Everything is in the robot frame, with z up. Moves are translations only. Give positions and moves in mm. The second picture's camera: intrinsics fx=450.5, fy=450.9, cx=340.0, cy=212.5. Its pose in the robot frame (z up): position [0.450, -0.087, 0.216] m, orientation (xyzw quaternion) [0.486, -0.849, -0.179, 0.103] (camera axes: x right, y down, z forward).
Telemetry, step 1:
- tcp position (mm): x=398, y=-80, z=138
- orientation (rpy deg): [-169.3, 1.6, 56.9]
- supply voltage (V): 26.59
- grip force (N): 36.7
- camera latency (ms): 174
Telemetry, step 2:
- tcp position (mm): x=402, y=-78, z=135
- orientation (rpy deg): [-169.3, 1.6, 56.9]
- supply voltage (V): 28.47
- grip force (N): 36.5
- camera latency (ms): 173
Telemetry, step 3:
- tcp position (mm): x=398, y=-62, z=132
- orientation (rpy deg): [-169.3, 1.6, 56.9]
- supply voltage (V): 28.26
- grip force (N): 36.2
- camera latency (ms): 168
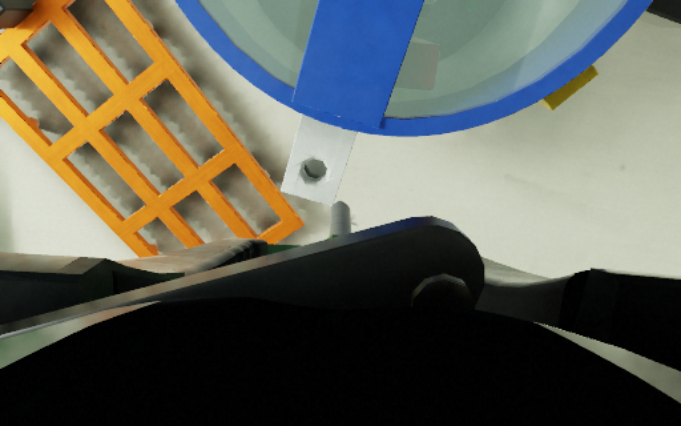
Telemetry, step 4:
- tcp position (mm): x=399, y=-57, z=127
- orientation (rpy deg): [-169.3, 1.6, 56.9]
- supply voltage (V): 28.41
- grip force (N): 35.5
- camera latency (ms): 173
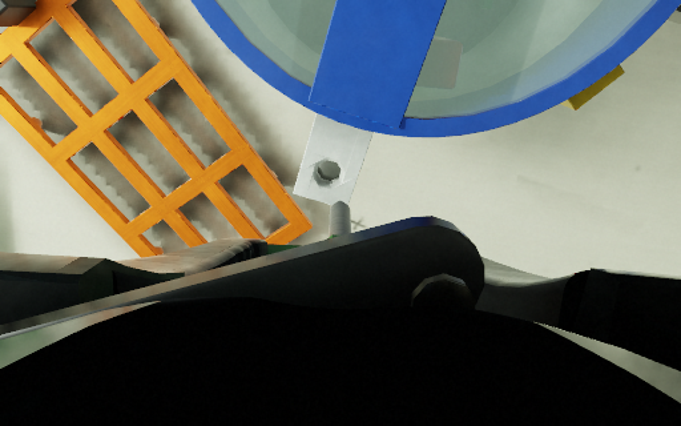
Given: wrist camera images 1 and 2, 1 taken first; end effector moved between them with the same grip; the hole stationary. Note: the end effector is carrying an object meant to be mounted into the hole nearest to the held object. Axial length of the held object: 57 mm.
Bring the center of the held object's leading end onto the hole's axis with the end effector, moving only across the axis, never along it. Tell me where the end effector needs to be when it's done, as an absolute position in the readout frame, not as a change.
x=406, y=-57, z=127
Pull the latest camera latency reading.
173 ms
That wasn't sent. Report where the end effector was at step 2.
x=402, y=-78, z=135
